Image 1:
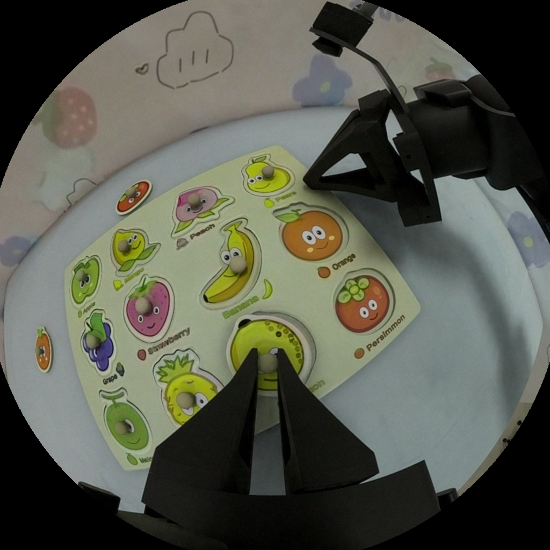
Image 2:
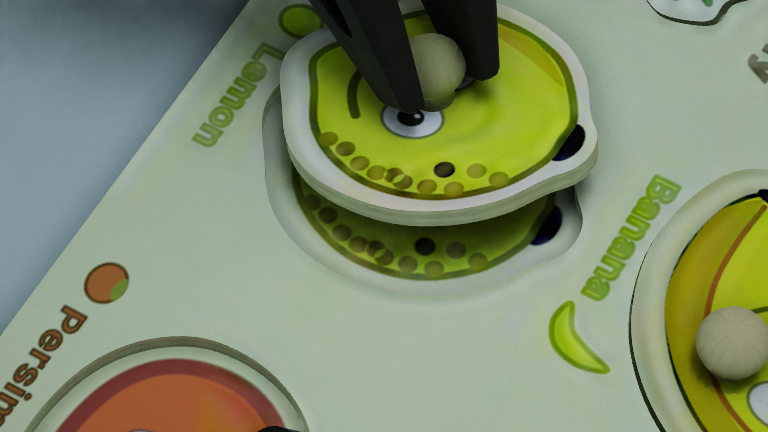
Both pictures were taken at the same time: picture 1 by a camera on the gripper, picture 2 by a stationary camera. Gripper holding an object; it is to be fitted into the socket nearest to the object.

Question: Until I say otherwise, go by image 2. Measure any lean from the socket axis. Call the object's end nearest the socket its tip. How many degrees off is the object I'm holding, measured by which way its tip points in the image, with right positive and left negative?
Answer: 6°
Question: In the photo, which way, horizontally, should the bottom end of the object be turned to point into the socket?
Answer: Left
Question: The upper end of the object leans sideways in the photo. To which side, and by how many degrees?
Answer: Left, 6°
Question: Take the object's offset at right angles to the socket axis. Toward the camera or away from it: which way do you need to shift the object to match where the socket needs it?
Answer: Toward
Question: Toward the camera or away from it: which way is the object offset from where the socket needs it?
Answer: Away
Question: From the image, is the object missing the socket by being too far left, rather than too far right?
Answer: No
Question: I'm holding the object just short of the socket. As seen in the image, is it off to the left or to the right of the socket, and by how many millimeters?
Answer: To the right, 2.9 mm
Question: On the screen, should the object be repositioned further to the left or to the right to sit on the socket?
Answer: It should be repositioned further to the left.
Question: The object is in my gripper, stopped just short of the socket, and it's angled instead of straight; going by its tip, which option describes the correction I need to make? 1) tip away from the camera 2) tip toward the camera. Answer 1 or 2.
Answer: 1
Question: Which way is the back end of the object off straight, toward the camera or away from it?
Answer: Away from the camera, by 11°.
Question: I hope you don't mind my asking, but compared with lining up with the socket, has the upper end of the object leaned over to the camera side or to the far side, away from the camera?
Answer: Far side
